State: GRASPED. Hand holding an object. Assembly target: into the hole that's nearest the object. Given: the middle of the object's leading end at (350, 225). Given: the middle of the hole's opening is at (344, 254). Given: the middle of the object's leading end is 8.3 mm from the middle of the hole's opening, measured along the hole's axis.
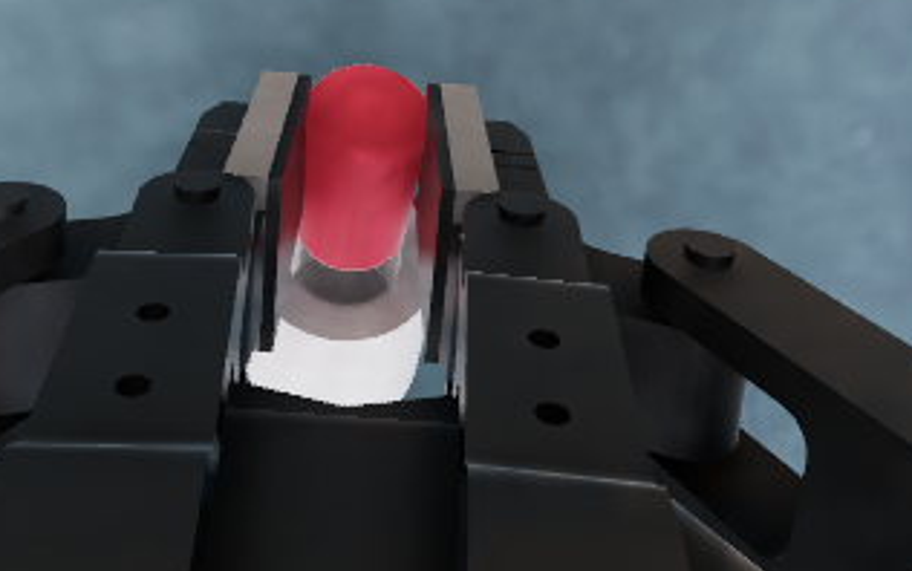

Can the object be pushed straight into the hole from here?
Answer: Yes. It's lined up and straight, so slide it straight in.
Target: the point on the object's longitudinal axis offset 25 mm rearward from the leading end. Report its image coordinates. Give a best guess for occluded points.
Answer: (365, 125)
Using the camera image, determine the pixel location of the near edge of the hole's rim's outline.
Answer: (337, 305)
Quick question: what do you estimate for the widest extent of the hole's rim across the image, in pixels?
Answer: 114 px
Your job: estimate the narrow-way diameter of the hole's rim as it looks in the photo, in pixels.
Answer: 97 px
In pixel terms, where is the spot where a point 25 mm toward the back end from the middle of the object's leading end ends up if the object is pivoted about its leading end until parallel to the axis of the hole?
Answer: (364, 124)
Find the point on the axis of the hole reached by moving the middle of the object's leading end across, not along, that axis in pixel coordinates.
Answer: (348, 225)
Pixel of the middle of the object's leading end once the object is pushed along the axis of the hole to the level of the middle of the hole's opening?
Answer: (346, 255)
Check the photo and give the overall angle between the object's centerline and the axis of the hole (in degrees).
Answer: 0°
